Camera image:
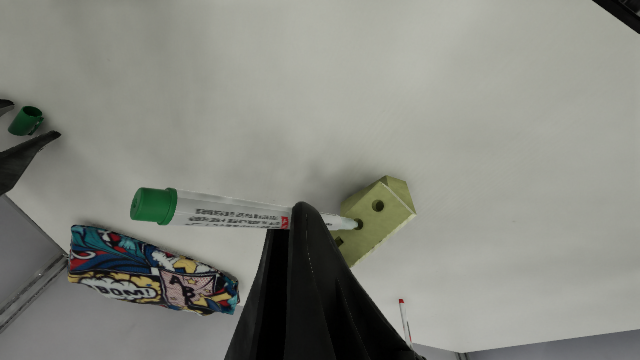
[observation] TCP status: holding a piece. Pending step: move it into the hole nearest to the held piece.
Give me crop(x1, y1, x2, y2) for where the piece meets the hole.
crop(310, 190, 410, 290)
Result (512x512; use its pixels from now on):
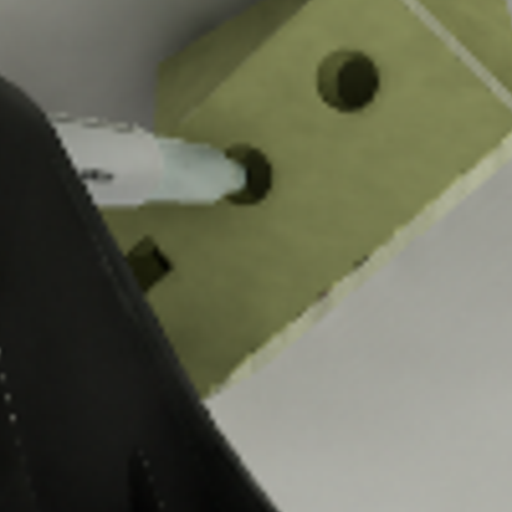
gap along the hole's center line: 0.7 mm
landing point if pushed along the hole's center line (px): (246, 177)
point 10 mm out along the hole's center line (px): (220, 176)
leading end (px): (244, 177)
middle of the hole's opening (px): (243, 175)
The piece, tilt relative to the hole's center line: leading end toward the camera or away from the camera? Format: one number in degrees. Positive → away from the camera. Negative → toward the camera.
-6.0
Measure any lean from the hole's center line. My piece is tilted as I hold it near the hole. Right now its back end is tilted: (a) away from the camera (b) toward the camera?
a
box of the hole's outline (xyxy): [214, 144, 272, 206]
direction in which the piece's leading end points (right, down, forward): [0.59, 0.22, 0.78]
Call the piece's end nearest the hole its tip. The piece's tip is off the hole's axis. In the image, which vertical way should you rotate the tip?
Up
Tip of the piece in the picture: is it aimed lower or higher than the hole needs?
lower
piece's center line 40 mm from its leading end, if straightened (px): (132, 186)
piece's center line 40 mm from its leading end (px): (101, 163)
